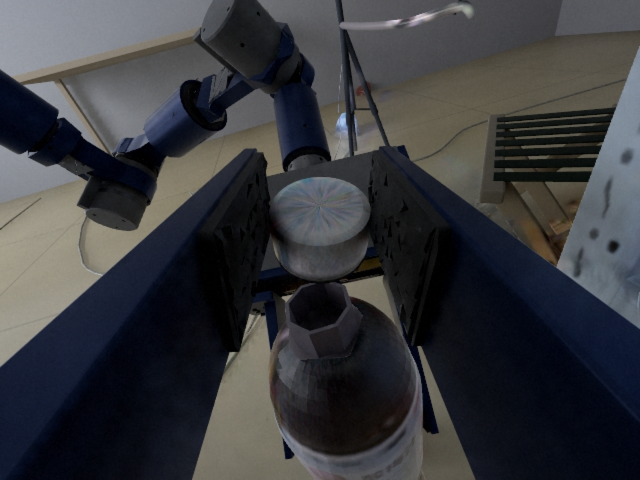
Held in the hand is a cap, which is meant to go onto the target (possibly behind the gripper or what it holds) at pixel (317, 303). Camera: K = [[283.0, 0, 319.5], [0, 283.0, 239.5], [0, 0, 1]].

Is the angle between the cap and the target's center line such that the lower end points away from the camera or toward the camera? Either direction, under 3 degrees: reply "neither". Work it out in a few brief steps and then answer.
If it were straight, the cap would be seen about 54° from end-on
It's seen about 40° from end-on
Its back end leans 54 - 40 = 14° toward the camera, so its lower end points away from the camera
So: Away

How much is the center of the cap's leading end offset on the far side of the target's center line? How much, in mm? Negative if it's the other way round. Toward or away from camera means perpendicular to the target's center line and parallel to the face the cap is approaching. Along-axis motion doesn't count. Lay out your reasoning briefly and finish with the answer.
Lower end at (320, 244), target at (317, 303)
Gap along the axis ≈ 22.1 mm
Pushed straight on, it lands at (332, 288)
Its miss has a component of 10.0 px away from the camera
Scale that way ≈ 1.9 px/mm
Offset = 10.0 / 1.9 = 5.3 mm
So: 5.3

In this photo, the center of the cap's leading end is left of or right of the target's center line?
Right
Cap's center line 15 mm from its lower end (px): (319, 213)
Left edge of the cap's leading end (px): (275, 254)
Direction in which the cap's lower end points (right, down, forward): [0.03, 0.66, 0.75]
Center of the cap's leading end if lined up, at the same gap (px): (302, 260)
